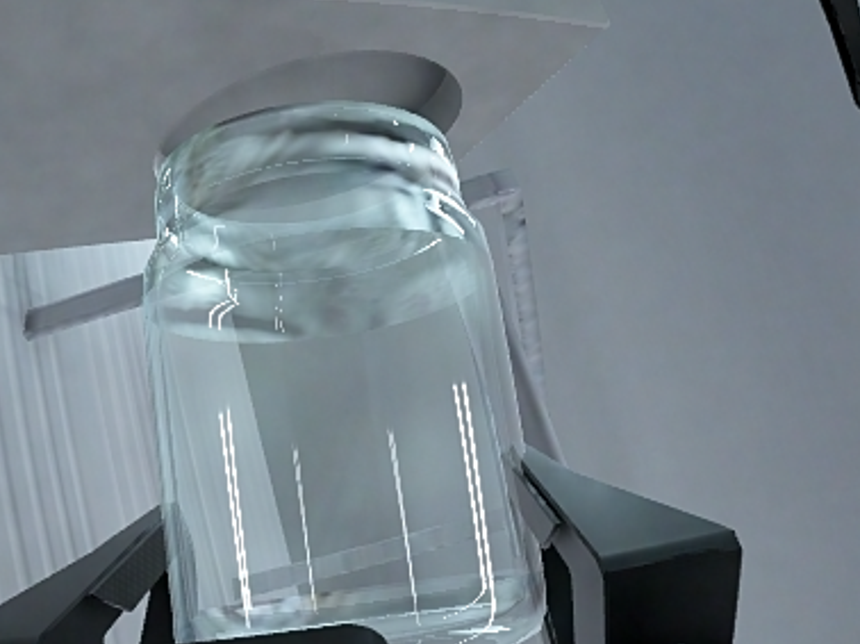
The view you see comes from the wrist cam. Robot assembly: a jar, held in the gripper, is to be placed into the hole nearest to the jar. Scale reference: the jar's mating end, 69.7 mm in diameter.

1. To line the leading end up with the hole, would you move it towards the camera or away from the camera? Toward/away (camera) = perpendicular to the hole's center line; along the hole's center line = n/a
Towards
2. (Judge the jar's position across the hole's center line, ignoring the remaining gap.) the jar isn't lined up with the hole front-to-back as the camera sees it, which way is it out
back, away from the camera
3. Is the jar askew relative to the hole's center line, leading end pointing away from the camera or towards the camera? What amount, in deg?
1° away
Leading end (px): (303, 172)
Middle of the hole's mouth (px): (310, 140)
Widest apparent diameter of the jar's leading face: 294 px
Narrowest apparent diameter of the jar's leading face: 125 px
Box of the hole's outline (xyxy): [154, 50, 462, 210]
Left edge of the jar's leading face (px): (161, 197)
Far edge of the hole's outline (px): (325, 198)
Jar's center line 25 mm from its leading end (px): (316, 273)
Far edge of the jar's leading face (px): (318, 224)
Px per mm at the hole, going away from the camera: 1.9
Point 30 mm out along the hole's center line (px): (344, 260)
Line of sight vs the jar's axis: 65°
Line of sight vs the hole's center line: 64°
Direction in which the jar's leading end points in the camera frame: [-0.13, -0.97, 0.21]
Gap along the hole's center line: 4 mm
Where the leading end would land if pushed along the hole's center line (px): (299, 157)
